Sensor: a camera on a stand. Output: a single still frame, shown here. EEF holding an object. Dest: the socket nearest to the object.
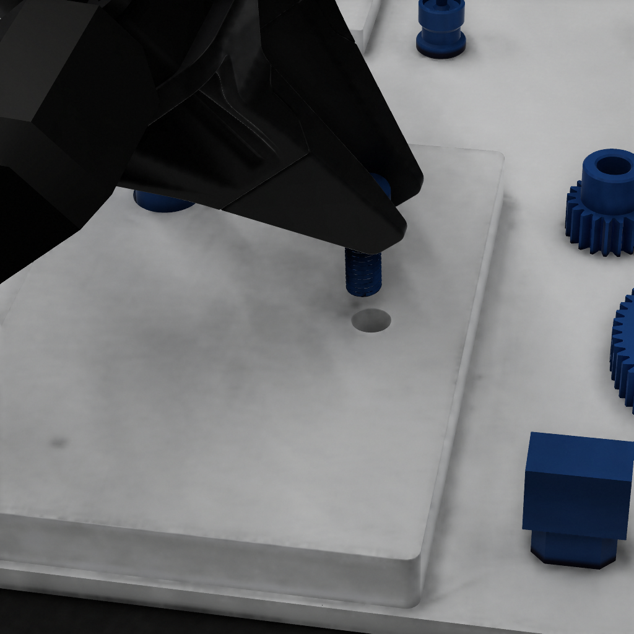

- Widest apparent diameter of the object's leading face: 36 px
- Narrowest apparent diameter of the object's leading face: 23 px
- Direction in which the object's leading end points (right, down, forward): [0.03, 0.75, 0.66]
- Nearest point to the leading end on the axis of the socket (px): [371, 295]
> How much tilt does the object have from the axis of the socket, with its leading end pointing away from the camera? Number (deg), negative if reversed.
4
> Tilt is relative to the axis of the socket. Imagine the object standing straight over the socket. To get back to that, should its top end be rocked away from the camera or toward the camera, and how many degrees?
Away from the camera, 4 degrees.
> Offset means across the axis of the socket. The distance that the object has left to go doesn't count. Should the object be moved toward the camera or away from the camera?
toward the camera
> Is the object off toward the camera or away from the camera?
away from the camera
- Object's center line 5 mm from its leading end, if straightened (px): [363, 268]
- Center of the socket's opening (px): [371, 319]
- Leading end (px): [363, 286]
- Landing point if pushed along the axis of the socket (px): [364, 310]
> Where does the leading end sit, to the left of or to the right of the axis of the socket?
Left
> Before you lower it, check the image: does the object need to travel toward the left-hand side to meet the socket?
No
